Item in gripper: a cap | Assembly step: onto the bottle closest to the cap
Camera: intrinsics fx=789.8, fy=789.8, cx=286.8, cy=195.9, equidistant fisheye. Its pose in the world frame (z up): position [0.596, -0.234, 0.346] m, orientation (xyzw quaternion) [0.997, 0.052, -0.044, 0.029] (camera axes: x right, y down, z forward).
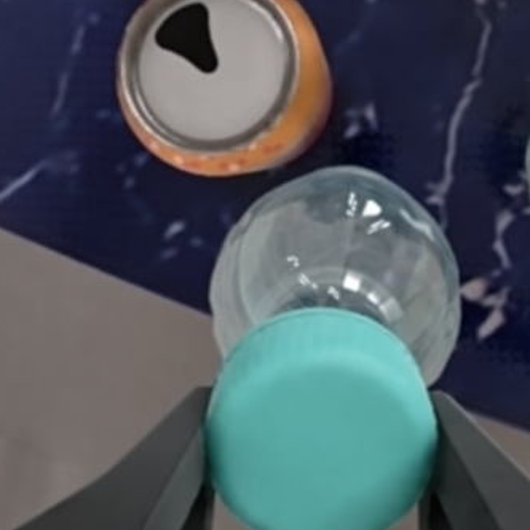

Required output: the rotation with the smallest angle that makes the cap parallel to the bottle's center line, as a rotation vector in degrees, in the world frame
[-3, -4, 0]
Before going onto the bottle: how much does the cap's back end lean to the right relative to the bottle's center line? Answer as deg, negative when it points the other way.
4
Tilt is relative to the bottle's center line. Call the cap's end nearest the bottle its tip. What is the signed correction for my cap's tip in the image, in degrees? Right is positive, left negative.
4°
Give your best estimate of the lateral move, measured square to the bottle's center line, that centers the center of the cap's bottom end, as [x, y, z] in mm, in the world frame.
[-0.2, 0.0, 0.0]
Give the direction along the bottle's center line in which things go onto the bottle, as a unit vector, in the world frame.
[0.00, 0.00, -1.00]
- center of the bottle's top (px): (327, 349)
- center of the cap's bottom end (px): (318, 409)
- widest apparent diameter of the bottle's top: 168 px
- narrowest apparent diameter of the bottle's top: 159 px
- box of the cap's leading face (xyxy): [212, 307, 424, 502]
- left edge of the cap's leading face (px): (212, 408)
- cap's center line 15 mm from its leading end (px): (320, 453)
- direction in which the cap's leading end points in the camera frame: [0.02, -0.12, 0.99]
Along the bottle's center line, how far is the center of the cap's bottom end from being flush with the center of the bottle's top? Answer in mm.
Can't tell exactly from nearly end-on: roughly 25 to 41 mm. A side view would settle it.
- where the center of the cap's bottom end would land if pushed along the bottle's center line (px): (328, 349)
